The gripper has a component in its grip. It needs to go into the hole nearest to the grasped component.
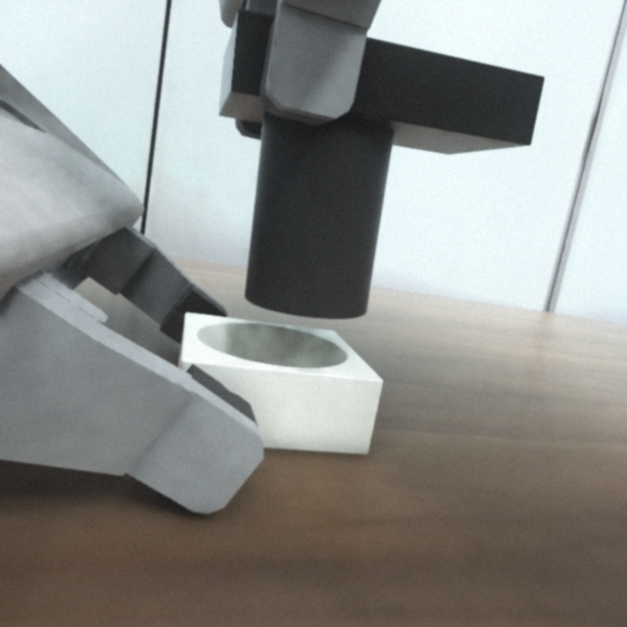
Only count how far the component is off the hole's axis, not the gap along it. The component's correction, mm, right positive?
-7.2 mm
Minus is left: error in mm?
7.2 mm
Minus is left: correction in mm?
-7.2 mm
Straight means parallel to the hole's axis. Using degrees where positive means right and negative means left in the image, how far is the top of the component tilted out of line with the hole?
-2.6°
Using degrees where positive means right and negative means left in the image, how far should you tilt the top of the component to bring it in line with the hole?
2.6°
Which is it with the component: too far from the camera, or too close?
Too far from the camera, 13.4 mm.
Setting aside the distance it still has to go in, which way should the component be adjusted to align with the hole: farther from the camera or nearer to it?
Nearer
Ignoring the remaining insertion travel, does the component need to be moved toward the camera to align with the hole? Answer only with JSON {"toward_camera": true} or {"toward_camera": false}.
{"toward_camera": true}
